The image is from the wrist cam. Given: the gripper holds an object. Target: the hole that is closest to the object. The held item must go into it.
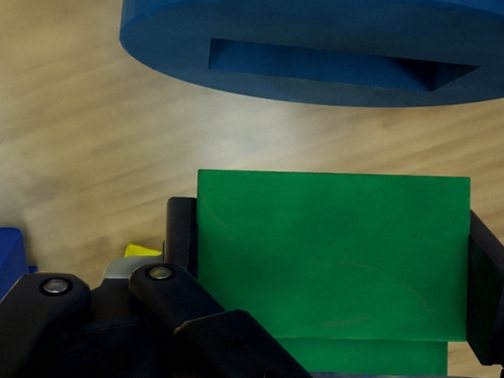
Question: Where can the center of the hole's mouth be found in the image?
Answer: (332, 67)
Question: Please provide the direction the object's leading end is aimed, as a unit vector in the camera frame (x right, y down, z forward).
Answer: [0.03, -1.00, 0.03]
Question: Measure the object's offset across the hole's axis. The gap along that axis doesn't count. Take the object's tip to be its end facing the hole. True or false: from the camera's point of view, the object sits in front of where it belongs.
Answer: True
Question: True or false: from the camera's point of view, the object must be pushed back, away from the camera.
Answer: True
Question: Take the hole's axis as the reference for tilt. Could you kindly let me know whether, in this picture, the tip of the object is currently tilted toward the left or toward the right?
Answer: The tip is tilted toward the left.
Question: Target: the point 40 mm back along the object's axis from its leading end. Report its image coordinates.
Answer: (319, 337)
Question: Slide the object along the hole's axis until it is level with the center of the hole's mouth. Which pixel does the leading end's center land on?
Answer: (333, 59)
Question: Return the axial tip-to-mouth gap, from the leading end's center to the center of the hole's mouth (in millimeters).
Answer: 30 mm
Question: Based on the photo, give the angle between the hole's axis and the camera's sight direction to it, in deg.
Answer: 76.5 deg
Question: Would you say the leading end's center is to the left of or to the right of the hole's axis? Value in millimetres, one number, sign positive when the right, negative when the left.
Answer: 0
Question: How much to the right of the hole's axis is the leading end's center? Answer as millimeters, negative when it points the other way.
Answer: 0
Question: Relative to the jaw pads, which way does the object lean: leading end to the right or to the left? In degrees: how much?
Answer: Left, 0.6 deg
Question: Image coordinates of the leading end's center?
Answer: (322, 177)
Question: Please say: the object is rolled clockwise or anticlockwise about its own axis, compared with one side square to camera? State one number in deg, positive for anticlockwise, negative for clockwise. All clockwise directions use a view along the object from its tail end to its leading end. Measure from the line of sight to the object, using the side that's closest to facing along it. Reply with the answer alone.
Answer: -11.0
